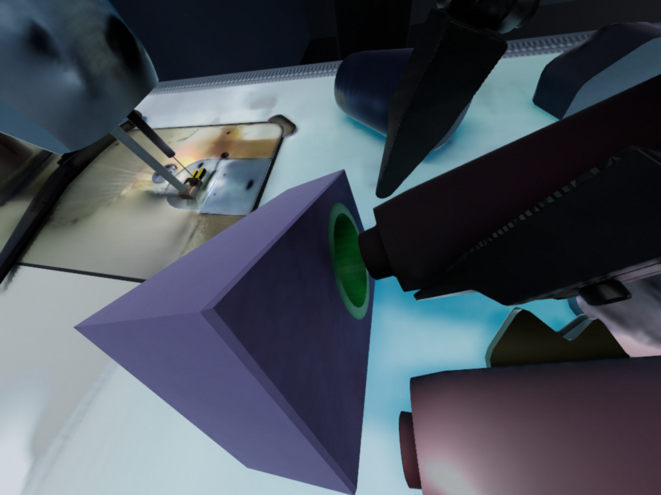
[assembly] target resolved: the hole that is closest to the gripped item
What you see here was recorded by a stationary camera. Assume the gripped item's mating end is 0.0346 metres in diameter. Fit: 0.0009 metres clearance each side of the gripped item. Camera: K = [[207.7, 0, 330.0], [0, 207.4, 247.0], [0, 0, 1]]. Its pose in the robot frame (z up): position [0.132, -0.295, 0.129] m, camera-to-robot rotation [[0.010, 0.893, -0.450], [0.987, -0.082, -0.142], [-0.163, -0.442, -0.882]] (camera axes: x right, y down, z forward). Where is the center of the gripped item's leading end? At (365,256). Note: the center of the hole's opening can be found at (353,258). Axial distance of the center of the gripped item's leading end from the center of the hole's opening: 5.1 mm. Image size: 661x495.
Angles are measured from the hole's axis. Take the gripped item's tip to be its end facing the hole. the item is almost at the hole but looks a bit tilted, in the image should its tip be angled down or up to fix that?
its tip should be angled up.
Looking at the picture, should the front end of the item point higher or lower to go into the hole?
higher
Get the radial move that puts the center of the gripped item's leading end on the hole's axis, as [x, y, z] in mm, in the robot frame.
[-0.1, 0.0, 0.1]
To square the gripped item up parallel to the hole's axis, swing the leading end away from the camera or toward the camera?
away
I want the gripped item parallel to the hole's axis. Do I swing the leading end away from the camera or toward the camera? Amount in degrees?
away, 3 degrees
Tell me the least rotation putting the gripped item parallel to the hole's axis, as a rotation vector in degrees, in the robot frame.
[0, 2, -9]
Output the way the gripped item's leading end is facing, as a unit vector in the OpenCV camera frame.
[-0.89, 0.34, 0.30]
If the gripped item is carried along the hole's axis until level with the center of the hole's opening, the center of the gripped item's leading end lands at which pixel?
(353,259)
